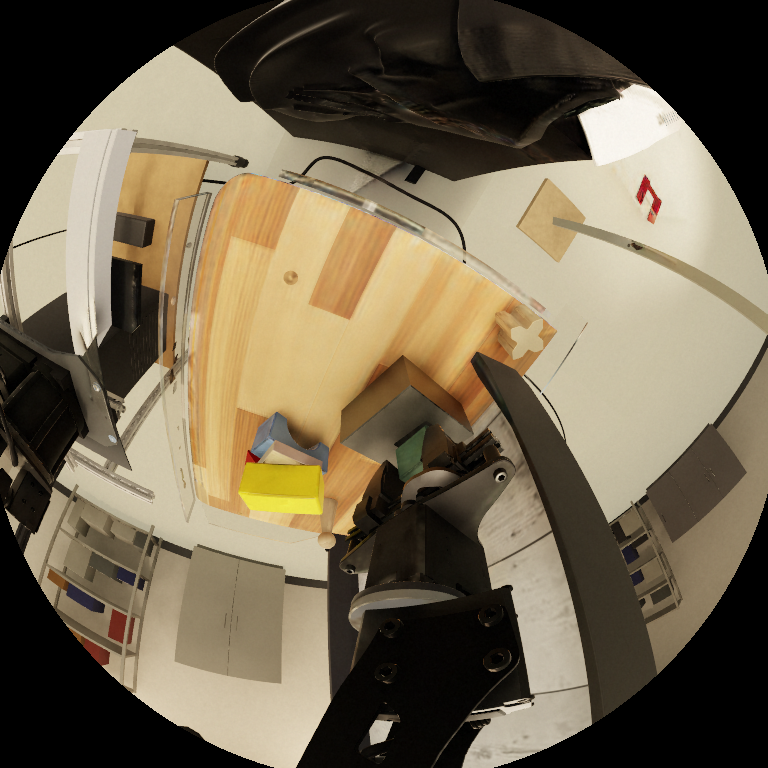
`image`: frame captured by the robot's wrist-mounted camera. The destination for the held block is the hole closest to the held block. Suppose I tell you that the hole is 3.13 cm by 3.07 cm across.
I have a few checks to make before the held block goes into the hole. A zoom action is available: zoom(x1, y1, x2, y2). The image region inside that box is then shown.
zoom(370, 380, 470, 480)
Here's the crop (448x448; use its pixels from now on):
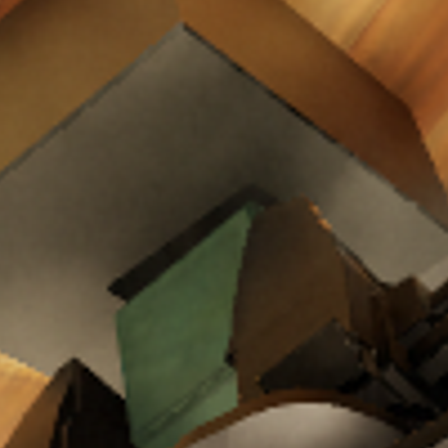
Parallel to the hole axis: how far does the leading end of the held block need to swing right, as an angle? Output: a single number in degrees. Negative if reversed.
2
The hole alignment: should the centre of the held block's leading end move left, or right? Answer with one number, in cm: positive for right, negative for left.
0.07
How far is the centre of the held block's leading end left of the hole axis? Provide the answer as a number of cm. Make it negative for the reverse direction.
0.07
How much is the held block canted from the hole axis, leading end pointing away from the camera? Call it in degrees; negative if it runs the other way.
12
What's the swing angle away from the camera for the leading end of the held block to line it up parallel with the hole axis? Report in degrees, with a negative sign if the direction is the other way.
-12
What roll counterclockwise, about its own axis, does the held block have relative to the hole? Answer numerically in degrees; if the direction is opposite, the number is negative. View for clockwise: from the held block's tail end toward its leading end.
-1
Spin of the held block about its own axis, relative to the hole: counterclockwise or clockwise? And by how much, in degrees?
clockwise, 1°
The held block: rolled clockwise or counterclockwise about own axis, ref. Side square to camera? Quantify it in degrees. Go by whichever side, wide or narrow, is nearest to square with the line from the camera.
counterclockwise, 29°
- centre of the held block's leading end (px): [240, 303]
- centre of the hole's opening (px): [238, 276]
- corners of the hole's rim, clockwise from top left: [103, 289], [250, 181], [368, 262], [226, 358]
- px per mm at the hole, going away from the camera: 3.9
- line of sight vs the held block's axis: 40°
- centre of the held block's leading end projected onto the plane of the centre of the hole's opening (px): [233, 273]
